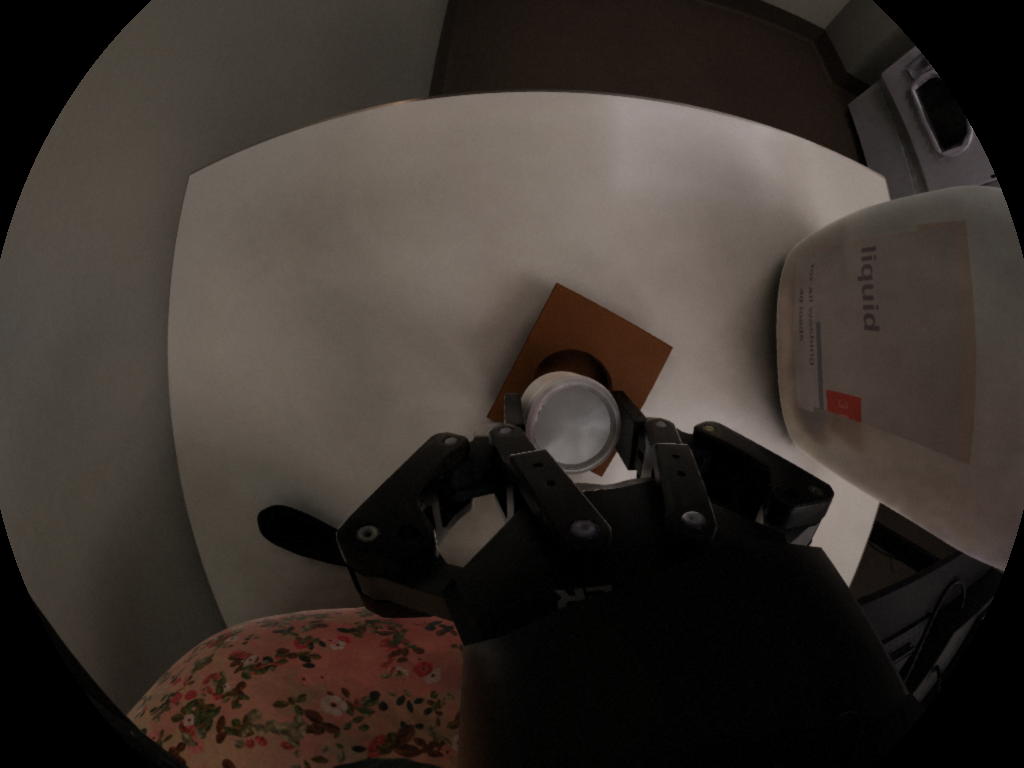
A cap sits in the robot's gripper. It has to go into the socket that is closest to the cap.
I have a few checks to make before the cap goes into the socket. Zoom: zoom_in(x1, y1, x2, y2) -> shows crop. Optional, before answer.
zoom_in(440, 290, 660, 510)
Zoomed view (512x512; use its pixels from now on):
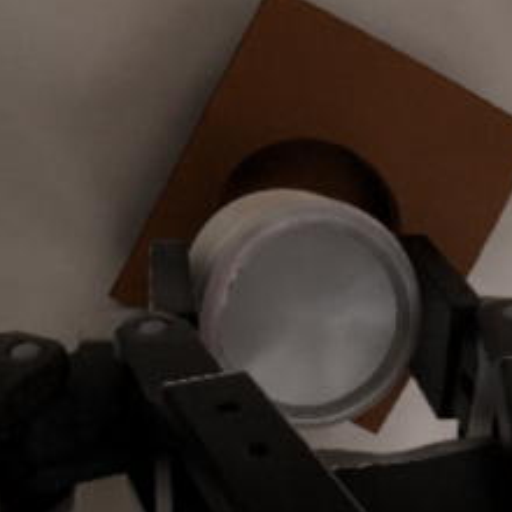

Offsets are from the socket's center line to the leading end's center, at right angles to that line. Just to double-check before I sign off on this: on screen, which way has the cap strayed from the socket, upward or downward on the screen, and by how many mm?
Downward, 9.7 mm

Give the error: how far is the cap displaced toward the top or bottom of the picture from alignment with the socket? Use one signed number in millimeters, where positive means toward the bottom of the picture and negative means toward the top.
+9.7 mm

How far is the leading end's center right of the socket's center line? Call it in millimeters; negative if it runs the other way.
-6.1

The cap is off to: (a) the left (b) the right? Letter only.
a

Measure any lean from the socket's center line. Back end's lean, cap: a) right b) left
a

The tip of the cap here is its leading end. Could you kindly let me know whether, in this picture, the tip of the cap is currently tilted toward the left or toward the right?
The tip is tilted toward the left.

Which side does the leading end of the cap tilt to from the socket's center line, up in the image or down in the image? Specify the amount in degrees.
Up, 1°

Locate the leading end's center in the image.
(283, 295)

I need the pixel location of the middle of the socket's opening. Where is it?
(305, 236)

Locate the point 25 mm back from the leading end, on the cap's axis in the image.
(304, 322)

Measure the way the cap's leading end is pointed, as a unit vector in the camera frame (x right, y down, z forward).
[-0.02, -0.11, 0.99]

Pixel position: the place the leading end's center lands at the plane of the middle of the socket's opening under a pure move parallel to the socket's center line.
(278, 276)

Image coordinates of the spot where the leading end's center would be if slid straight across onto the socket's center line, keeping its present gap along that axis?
(313, 249)
